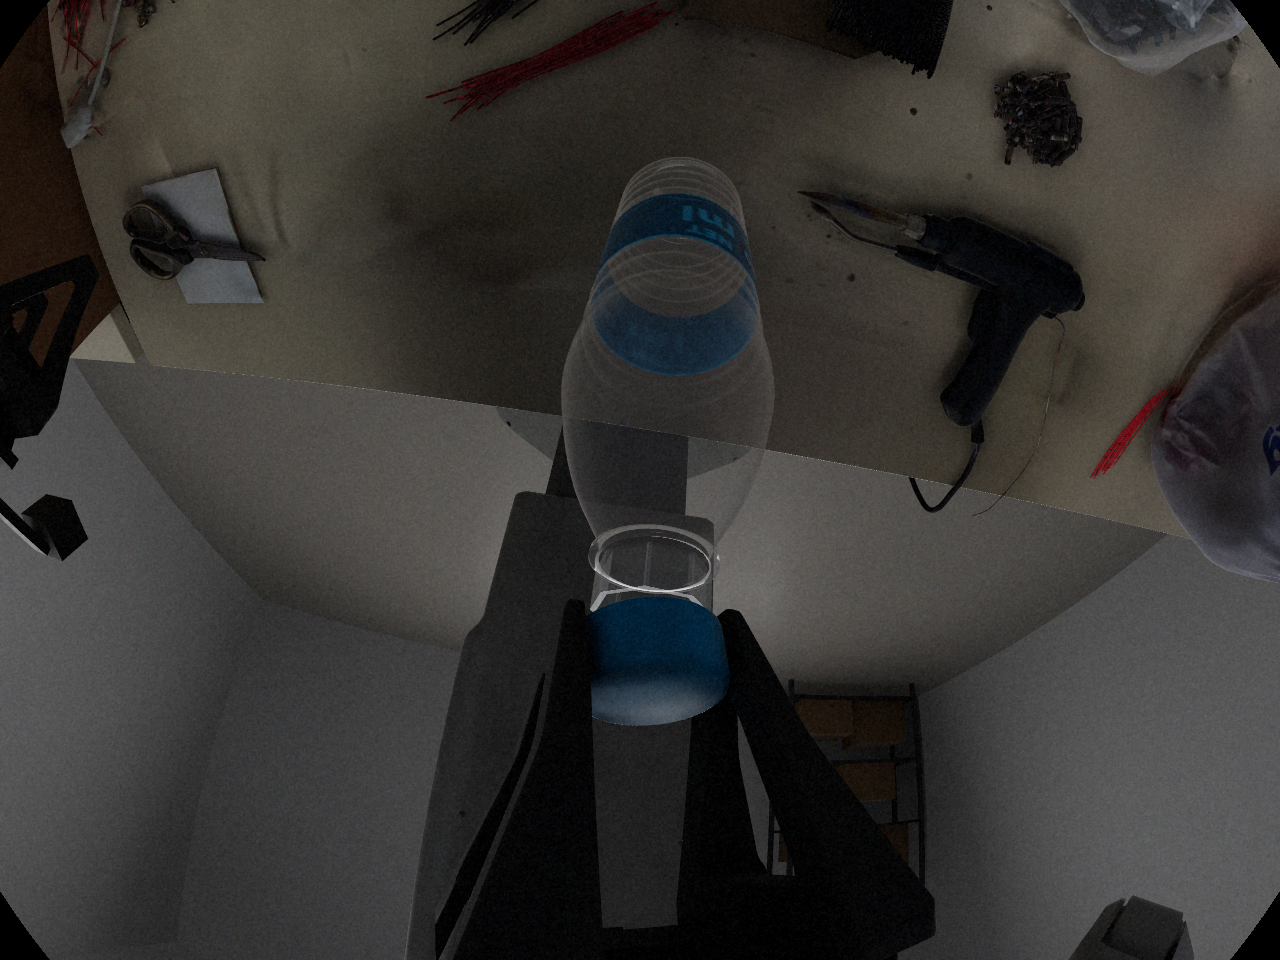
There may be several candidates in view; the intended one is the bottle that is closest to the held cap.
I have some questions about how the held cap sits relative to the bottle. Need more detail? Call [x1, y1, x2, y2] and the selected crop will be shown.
[470, 440, 720, 690]
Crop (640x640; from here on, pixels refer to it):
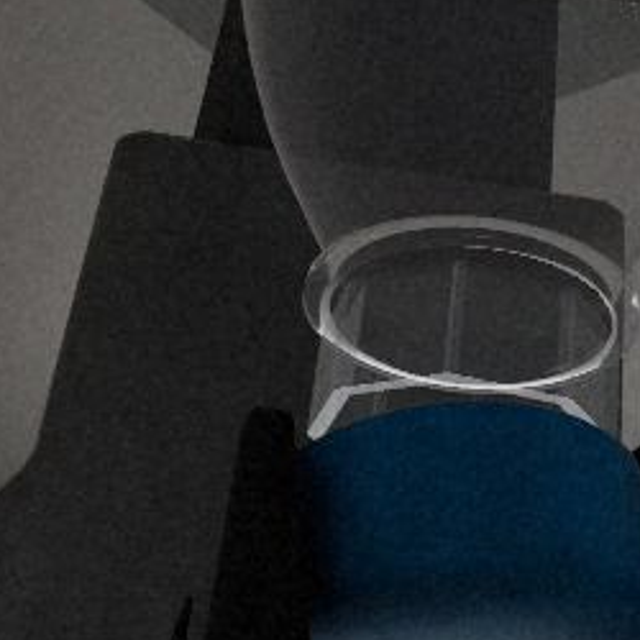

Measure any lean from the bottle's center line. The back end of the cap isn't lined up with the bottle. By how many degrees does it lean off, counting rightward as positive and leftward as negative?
+8.9°

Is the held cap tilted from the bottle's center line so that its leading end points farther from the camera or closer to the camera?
Farther

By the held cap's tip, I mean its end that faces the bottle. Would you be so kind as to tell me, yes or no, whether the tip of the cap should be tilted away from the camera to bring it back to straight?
No

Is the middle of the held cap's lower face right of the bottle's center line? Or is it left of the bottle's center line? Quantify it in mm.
0.2 mm left

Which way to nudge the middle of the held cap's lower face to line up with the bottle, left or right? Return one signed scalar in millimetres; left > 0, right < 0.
-0.2

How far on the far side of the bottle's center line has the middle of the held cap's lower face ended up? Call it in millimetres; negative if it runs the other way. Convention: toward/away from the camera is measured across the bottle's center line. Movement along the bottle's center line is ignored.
-0.8
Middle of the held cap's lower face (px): (452, 511)
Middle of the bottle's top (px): (460, 442)
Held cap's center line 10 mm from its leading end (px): (462, 614)
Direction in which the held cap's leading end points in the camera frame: [-0.07, -0.65, 0.75]
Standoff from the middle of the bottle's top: 6.8 mm
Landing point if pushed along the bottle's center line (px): (458, 438)
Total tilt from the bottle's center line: 14.4°
